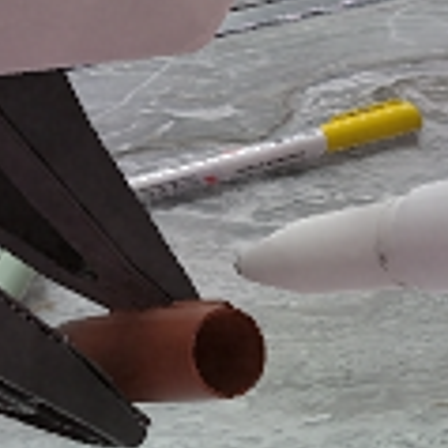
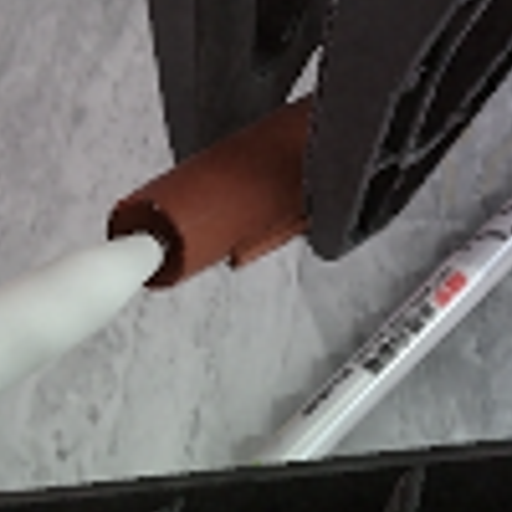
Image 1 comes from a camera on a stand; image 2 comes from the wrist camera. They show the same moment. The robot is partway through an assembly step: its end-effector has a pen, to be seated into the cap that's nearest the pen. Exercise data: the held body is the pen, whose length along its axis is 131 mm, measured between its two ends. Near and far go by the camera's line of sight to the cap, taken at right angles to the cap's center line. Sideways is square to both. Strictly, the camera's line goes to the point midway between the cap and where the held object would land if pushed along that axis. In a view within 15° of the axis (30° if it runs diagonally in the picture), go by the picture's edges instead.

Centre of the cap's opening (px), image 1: (228, 352)
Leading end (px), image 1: (239, 266)
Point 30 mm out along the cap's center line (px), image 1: (396, 344)
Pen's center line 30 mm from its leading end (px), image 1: (422, 240)
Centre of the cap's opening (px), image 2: (145, 244)
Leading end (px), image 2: (163, 241)
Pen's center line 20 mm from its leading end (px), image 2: (25, 324)
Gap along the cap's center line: 7.4 mm
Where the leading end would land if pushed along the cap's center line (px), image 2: (208, 215)
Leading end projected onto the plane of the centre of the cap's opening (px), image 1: (203, 272)
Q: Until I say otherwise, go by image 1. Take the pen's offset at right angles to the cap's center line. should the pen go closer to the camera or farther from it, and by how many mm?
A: farther from the camera, 2.3 mm
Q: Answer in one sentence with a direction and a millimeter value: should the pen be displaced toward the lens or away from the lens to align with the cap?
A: It should be displaced 2.3 mm away from the lens.
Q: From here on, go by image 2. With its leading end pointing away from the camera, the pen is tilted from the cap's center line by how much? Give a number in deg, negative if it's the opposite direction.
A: 0
